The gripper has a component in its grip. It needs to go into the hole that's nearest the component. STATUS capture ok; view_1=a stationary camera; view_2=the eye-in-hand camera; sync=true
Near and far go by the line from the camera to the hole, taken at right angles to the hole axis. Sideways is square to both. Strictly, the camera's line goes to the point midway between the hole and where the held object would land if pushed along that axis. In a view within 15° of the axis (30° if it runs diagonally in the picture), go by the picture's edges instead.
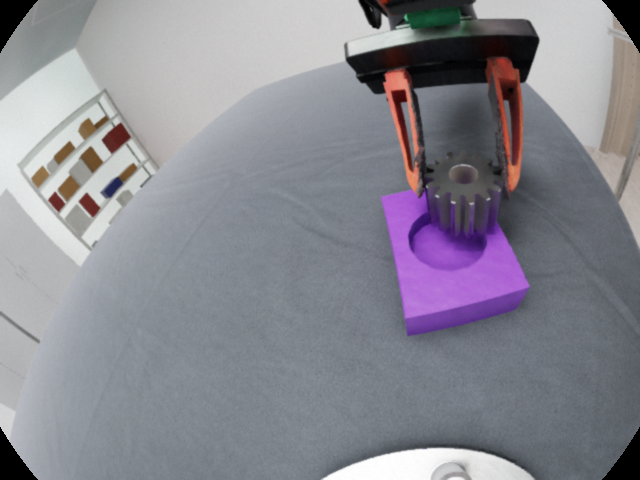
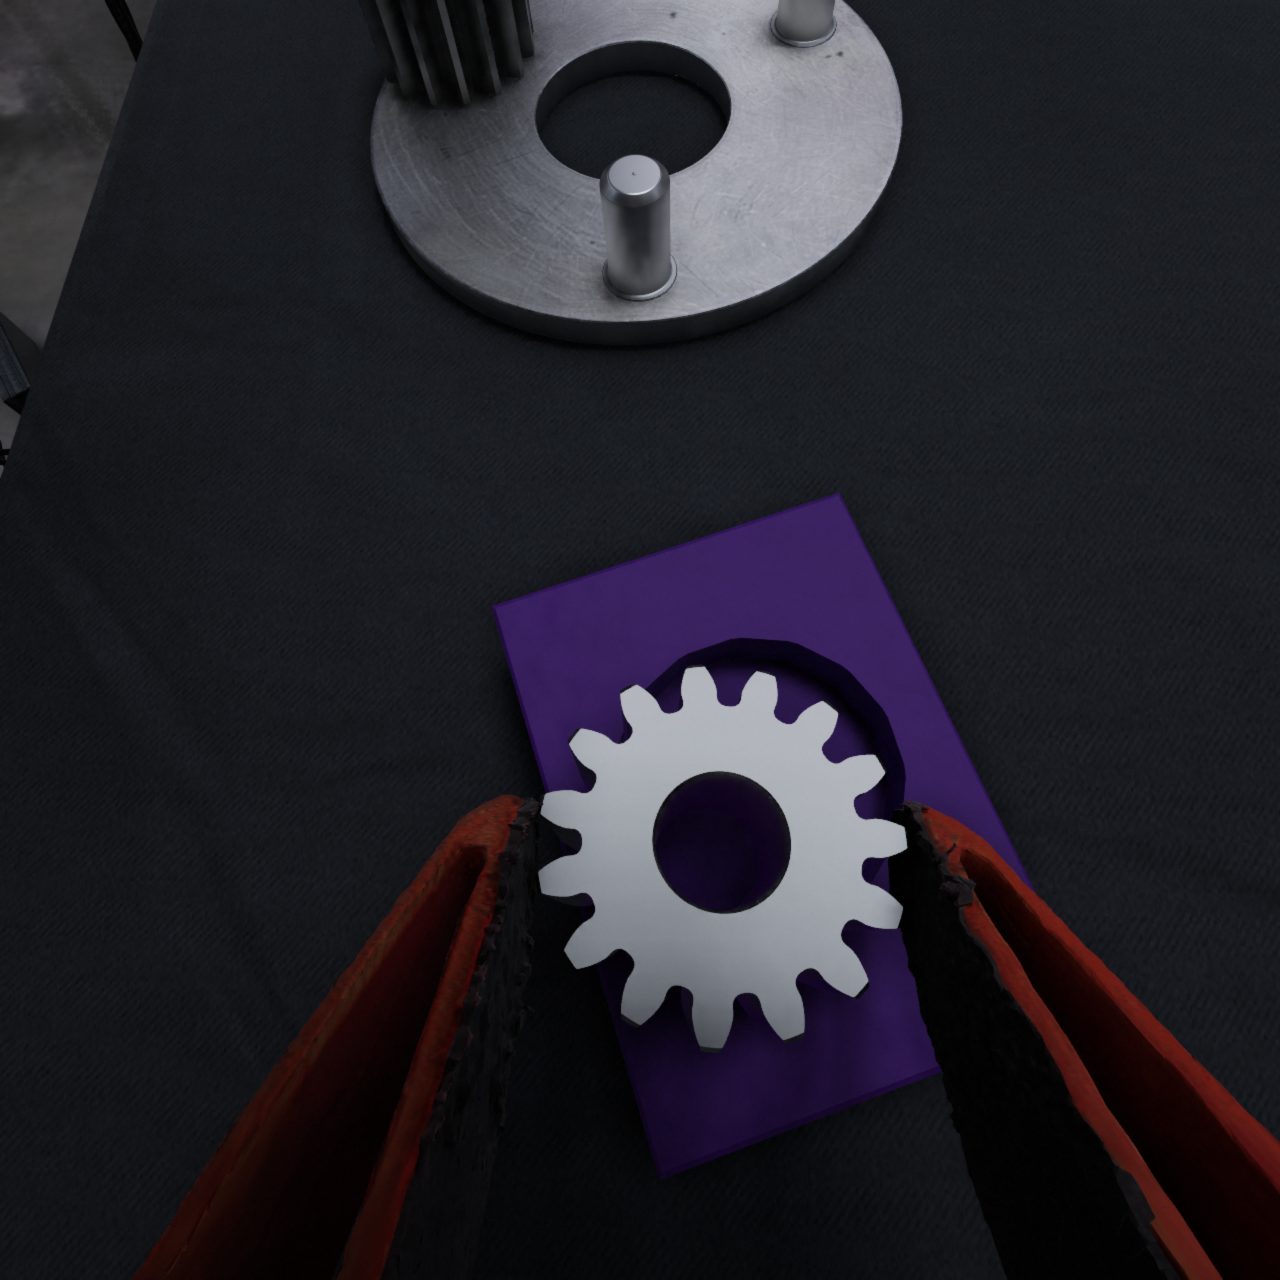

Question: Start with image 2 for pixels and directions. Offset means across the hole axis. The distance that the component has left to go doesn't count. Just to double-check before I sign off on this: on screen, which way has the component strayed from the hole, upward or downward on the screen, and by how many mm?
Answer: Downward, 14 mm
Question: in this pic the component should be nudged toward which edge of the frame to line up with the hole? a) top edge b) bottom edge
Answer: a
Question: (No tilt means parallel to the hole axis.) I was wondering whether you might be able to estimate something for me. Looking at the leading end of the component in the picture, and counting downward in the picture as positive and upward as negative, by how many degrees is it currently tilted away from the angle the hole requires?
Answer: +2.7°
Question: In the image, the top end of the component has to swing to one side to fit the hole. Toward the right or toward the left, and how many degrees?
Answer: Toward the left, 2.2°
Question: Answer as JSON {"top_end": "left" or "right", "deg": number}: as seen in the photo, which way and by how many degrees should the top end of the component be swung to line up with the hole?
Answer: {"top_end": "left", "deg": 2.2}
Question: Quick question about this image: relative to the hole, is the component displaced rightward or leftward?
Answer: It's displaced leftward.
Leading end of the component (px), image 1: [463, 209]
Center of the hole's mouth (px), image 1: [447, 236]
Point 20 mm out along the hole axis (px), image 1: [448, 209]
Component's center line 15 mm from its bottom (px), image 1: [463, 189]
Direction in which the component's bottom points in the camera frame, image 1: [0.39, 0.61, 0.69]
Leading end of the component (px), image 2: [704, 862]
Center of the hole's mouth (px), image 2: [759, 773]
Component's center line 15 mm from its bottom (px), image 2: [713, 850]
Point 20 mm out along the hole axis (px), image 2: [774, 750]
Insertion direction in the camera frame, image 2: [0.04, 0.33, 0.94]
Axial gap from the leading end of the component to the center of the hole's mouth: 8 mm
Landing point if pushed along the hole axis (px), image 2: [702, 864]
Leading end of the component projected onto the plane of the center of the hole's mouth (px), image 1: [463, 218]
